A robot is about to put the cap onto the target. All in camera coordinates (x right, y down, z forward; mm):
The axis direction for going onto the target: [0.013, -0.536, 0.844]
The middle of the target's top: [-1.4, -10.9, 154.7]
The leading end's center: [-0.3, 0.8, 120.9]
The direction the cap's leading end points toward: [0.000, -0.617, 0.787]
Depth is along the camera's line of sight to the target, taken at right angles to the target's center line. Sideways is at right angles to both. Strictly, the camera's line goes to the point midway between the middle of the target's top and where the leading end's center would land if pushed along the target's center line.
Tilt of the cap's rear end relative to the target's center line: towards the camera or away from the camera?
away

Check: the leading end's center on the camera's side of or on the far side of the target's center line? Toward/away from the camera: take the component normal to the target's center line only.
camera's side

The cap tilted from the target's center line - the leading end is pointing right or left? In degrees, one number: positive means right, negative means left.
-1

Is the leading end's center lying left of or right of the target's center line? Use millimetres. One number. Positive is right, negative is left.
1.3
